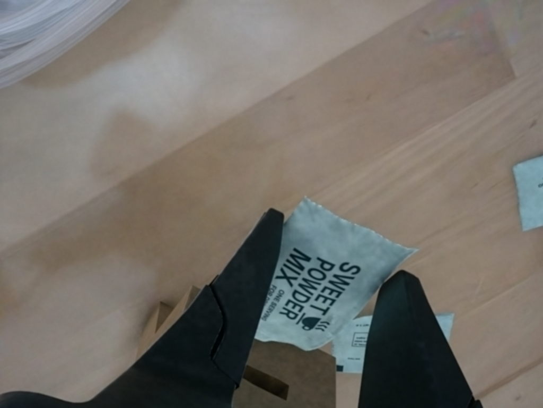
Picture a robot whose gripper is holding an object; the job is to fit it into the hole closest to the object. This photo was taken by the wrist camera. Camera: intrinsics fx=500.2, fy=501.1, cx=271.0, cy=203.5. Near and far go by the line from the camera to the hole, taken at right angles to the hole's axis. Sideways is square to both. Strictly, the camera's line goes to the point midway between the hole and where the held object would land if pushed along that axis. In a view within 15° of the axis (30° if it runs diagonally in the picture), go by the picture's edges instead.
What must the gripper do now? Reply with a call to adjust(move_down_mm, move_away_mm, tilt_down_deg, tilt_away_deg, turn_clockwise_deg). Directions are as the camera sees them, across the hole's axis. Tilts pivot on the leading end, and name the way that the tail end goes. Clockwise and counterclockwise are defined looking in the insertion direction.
adjust(5.0, 0.5, 0, 10, 0)
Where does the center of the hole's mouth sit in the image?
(245, 371)
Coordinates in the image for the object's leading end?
(258, 335)
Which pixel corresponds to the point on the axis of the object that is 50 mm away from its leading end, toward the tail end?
(343, 248)
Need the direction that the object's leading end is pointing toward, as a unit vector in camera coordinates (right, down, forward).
[-0.43, 0.60, 0.67]
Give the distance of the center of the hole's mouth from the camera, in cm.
17.3 cm
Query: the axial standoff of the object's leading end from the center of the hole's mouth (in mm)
15.9 mm
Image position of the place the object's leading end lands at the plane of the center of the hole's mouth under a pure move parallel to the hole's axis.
(233, 360)
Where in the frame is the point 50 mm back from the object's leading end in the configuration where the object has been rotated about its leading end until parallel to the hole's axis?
(357, 234)
